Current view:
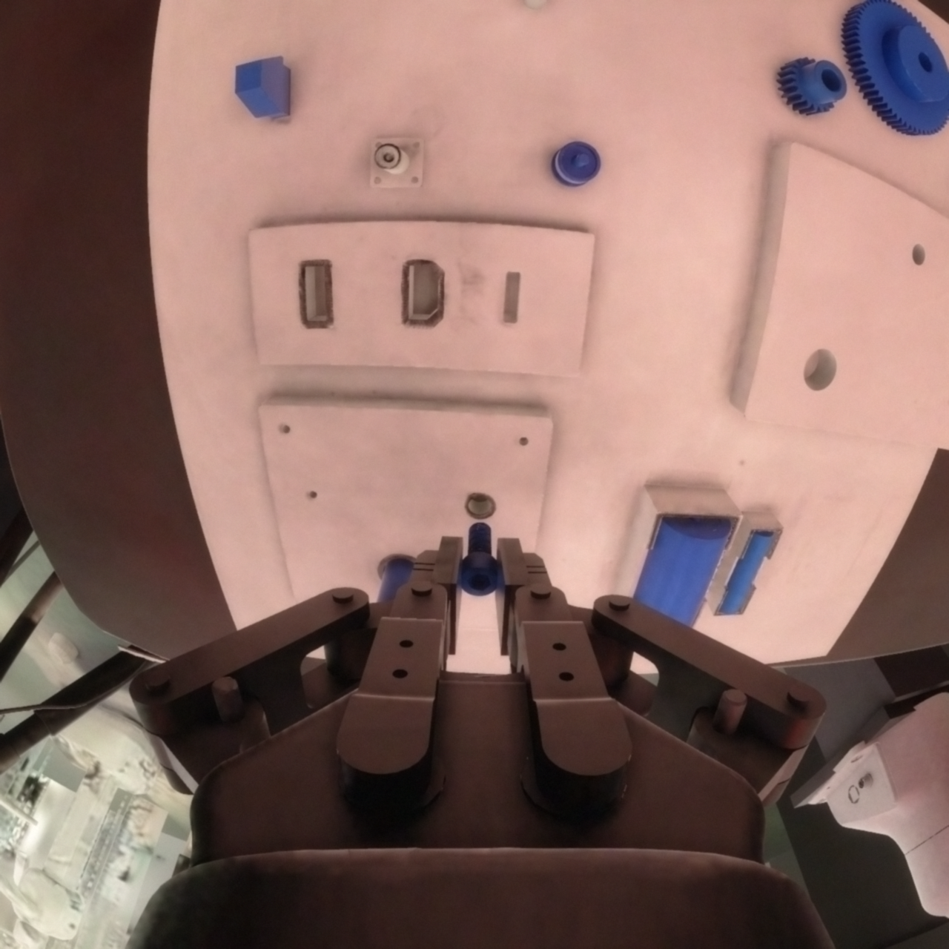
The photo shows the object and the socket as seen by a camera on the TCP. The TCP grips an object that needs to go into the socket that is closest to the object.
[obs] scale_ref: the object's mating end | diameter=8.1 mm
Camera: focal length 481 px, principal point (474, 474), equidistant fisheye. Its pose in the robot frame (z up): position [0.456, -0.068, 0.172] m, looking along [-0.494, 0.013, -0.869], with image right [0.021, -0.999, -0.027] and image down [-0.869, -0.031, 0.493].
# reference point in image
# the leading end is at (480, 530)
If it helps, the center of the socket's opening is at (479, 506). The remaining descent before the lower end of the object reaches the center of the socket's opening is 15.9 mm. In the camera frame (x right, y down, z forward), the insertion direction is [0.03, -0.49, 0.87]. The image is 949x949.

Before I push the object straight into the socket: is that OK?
Yes. It's lined up and straight, so slide it straight in.
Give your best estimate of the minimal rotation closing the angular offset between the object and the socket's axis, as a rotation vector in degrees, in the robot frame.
[0, 0, 0]
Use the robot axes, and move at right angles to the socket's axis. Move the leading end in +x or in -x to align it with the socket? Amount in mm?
0 mm
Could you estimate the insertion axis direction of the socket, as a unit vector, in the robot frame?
[0.00, 0.00, -1.00]
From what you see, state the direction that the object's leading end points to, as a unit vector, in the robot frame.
[0.00, 0.01, -1.00]
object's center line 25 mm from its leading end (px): (479, 576)
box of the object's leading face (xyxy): [468, 521, 491, 539]
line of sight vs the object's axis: 36°
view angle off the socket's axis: 33°
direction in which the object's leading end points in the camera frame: [0.02, -0.49, 0.87]
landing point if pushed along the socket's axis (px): (480, 506)
